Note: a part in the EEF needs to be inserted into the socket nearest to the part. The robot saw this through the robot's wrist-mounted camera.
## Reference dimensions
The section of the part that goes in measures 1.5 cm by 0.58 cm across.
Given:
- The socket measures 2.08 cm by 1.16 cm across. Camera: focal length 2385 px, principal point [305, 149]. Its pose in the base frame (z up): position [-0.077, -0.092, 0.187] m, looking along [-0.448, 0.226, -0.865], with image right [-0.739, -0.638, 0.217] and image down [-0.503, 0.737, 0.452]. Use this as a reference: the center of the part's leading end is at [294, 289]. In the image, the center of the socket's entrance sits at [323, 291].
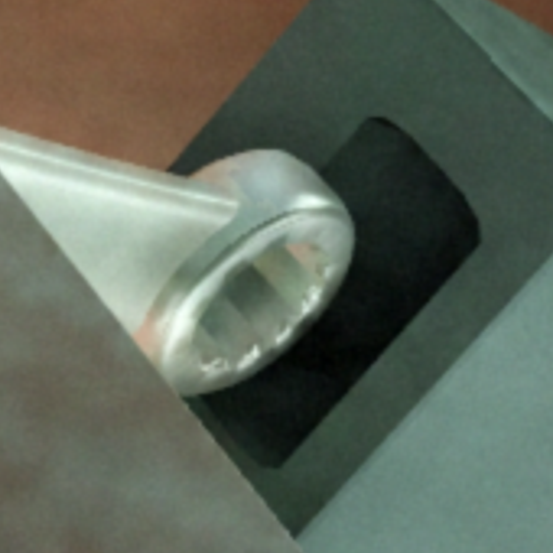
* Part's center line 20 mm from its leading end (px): [107, 242]
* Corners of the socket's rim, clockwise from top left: [380, 101], [494, 228], [266, 483], [164, 350]
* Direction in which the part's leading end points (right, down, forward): [0.49, 0.17, 0.86]
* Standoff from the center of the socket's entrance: 1.6 mm
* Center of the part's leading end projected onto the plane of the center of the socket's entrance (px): [308, 294]
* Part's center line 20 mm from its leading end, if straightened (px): [87, 224]

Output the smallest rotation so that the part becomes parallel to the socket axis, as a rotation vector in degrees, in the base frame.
[0, 5, 1]

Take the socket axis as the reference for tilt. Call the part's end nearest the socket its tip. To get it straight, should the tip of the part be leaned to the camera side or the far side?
Lean it 5° to the camera side.

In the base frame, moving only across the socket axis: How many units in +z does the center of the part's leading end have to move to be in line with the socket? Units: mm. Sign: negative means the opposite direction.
0.6

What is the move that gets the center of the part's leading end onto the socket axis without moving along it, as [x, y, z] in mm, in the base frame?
[-0.3, -0.8, 0.6]

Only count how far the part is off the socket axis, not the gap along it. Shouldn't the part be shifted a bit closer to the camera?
Yes

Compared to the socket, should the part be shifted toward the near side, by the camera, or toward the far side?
Toward the near side, 1.0 mm.

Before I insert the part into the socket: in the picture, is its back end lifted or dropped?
Dropped
